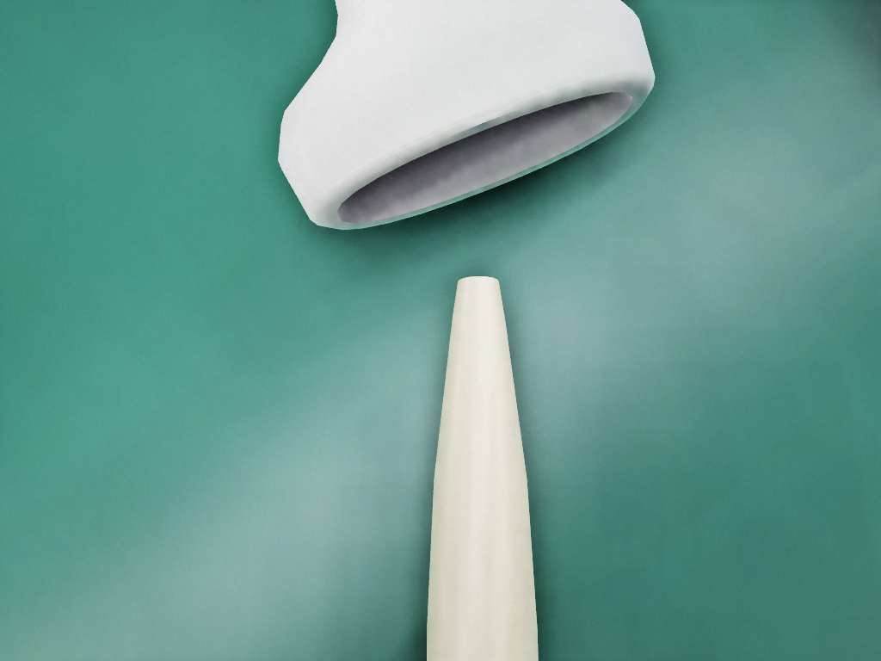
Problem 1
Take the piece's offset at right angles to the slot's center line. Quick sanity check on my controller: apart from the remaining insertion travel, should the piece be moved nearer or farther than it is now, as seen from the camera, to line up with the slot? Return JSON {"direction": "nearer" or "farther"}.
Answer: {"direction": "farther"}

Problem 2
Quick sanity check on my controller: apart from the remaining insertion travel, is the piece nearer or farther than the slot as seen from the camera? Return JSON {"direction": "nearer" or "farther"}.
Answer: {"direction": "nearer"}

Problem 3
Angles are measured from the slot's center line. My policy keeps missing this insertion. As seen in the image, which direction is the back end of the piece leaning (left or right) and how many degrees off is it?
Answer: Left, 20 degrees

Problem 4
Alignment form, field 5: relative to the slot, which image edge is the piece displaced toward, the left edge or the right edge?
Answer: Left edge

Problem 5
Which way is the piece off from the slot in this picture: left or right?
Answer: left
